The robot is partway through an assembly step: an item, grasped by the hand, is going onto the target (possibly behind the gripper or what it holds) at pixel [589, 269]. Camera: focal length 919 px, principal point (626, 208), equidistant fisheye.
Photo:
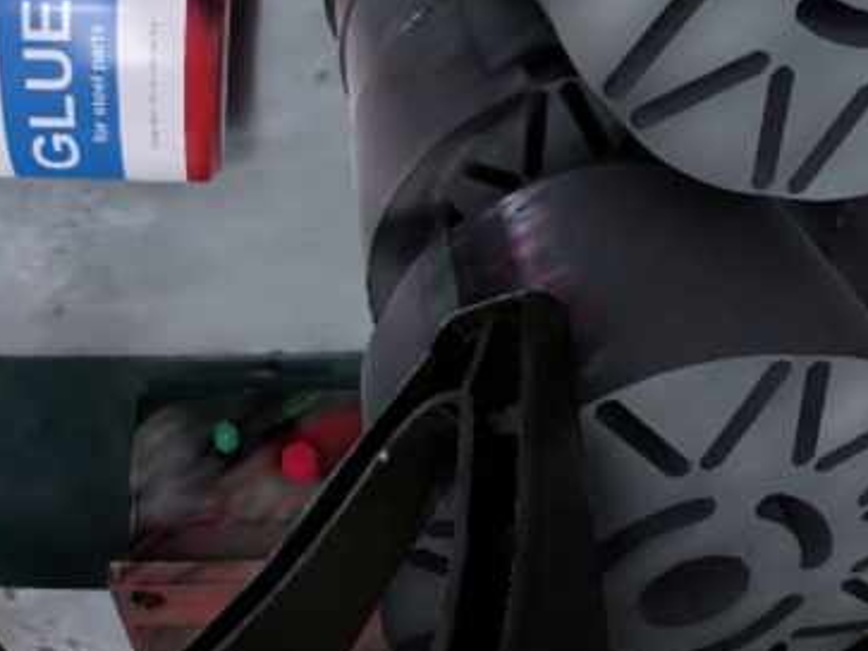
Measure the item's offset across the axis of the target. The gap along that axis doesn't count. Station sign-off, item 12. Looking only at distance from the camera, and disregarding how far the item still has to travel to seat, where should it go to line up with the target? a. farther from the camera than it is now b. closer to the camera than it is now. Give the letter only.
b

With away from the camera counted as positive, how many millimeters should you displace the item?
-2.3 mm

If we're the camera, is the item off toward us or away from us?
away from us

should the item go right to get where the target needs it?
yes

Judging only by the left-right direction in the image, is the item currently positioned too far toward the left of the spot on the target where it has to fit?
Yes

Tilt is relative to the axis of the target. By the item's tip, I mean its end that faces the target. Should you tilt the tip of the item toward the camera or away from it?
toward
